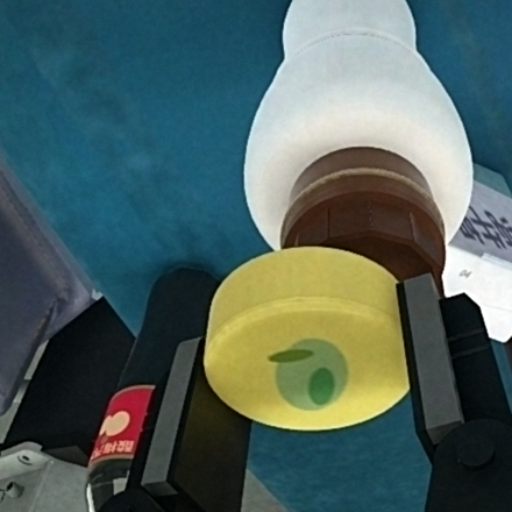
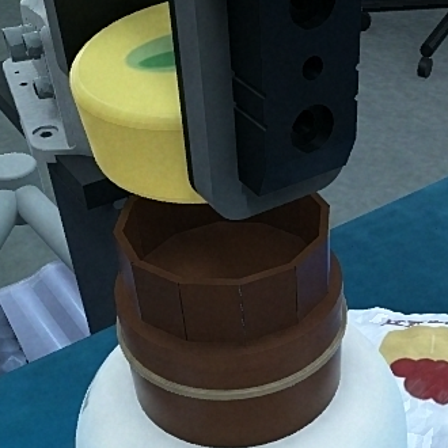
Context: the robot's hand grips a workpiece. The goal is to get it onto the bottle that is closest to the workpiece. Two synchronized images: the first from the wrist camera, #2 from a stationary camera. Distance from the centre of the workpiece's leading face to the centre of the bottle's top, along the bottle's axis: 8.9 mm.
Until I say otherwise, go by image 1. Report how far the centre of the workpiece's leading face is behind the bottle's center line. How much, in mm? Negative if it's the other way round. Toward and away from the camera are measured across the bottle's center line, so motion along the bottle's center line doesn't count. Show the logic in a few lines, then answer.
Image 1: leading end at [310, 317], bottle at [366, 296]
Image 2: leading end at [219, 132], bottle at [224, 218]
Let g be the gap along the axis, d the offset away from image 1's camera, and s the offset to the right in image 1
s ≈ -11.6 mm
In image 1 it looks 3.6 mm out along the axis: 0.65 g + 0.76 d + 0.05 s = 3.6
In image 2 it looks 14.0 mm out along the axis: 0.83 g - 0.07 d - 0.56 s = 14.0
Solving: g = 8.9 mm, d = -2.1 mm
Answer: -2.1

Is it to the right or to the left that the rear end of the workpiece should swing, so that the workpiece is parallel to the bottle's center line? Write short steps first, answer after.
Leading end at [310, 317]
10 mm back along its center line: [311, 356]
If it were straight, that would be at [309, 352]
The difference has a component of 1.9 px to the right
At about 5.27 px/mm, that's 1.9 / 5.27 = 0.4 mm
Its rear end leans asin(0.4 / 10) = 2° that way, so its leading end points to the left
Answer: Left

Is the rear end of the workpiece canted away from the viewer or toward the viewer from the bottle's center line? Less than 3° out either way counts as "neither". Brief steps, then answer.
If it were straight, the workpiece would be seen about 42° from end-on
It's seen about 48° from end-on
Its rear end leans 48 - 42 = 6° away from the viewer, so its leading end points toward the viewer
Answer: Away

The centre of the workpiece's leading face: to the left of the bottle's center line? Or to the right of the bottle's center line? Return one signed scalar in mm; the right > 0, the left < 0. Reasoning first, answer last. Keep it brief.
Leading end at [310, 317], bottle at [366, 296]
Gap along the axis ≈ 8.9 mm
Pushed straight on, it lands at [311, 289]
Its miss has a component of 54.4 px to the left
Scale that way ≈ 4.68 px/mm
Offset = 54.4 / 4.68 = 11.6 mm
Answer: -11.6

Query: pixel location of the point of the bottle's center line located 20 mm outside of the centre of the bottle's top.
[370, 363]

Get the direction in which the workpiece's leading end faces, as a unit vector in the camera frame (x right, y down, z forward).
[-0.07, -0.62, 0.78]

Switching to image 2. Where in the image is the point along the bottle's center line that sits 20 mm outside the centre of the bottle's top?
[212, 103]

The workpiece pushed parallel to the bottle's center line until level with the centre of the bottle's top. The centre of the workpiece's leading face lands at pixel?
[223, 179]

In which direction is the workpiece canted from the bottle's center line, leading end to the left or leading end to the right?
Right

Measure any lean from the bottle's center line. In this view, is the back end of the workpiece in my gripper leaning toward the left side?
Yes

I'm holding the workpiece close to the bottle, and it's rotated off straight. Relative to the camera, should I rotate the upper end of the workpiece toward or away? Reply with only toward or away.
away

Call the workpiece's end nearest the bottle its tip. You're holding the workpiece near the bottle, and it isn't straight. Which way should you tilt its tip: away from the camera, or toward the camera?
toward
